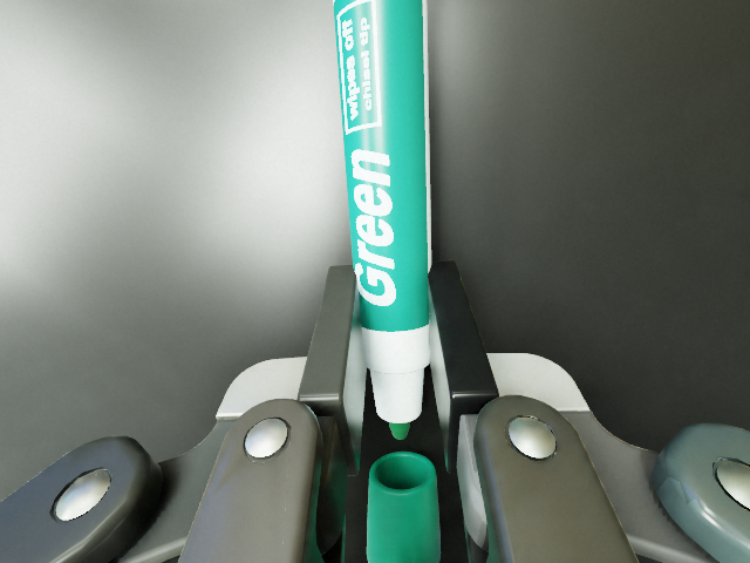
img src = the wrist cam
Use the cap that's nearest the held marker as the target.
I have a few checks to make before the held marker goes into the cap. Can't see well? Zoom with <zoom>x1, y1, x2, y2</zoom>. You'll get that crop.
<zoom>200, 263, 500, 563</zoom>
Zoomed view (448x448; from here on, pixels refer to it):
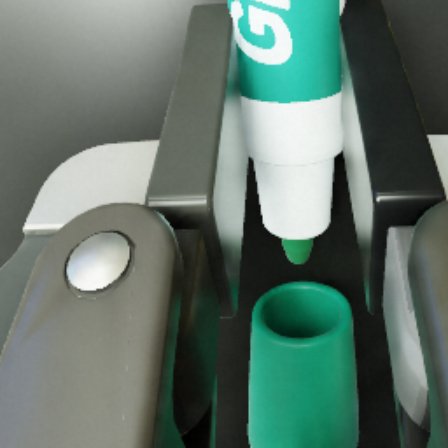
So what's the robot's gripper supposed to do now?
Swing the held marker's rear end 5° away from the camera, pivoting on its leading end. Move the held marker 3 mm towards the camera. Then slide it straight in.
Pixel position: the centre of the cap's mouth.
(301, 310)
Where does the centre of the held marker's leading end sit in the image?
(298, 259)
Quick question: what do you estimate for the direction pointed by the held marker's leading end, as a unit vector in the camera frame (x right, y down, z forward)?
[0.06, 0.98, 0.19]
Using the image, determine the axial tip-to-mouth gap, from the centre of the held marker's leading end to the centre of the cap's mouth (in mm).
7 mm
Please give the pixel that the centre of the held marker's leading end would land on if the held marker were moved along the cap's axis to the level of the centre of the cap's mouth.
(301, 298)
